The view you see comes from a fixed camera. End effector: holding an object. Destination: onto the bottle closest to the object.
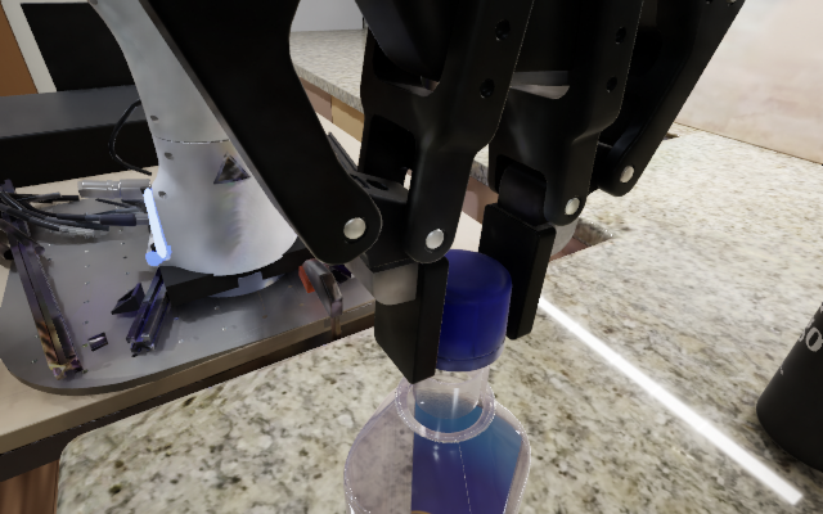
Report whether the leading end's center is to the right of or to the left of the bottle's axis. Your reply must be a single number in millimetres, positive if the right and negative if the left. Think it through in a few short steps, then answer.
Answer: Leading end at [452, 337], bottle at [449, 355]
Gap along the axis ≈ 7.3 mm
Pushed straight on, it lands at [450, 355]
Its miss has a component of 1.3 px to the right
Scale that way ≈ 3.28 px/mm
Offset = 1.3 / 3.28 = 0.4 mm
Answer: 0.4

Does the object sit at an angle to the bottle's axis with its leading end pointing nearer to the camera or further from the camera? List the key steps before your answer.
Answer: If it were straight, the object would be seen about 47° from end-on
It's seen about 53° from end-on
Its top leans 53 - 47 = 6° further from the camera, so its leading end points nearer to the camera
Answer: nearer

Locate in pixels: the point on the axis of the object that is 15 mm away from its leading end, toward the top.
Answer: [455, 294]

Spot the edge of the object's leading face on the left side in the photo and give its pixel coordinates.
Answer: [401, 332]

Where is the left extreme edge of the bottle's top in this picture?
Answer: [407, 351]

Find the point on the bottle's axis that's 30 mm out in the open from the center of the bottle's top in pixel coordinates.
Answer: [456, 276]

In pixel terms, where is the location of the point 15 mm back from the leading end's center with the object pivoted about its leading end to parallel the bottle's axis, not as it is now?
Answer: [455, 298]
